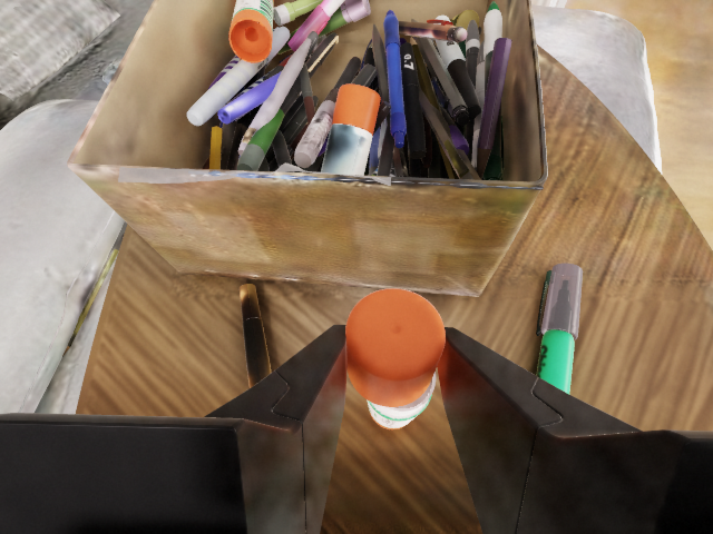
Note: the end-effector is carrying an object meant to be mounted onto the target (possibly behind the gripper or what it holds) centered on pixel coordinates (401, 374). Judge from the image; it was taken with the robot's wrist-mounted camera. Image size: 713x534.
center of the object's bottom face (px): x=389, y=363
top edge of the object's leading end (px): x=387, y=324
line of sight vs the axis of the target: 10 deg
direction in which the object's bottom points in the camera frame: [0.01, 0.58, 0.81]
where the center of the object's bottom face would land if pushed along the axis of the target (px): x=388, y=372
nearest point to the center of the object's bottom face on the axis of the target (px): x=403, y=366

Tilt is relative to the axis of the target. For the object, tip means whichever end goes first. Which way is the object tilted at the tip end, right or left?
Left

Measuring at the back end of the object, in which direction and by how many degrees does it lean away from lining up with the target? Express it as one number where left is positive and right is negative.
-2°

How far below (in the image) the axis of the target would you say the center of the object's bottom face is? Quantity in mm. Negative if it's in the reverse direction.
-0.9

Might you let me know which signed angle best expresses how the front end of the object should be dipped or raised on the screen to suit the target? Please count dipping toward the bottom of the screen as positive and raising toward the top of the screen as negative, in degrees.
-11°

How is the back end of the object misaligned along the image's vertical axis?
Tilted up
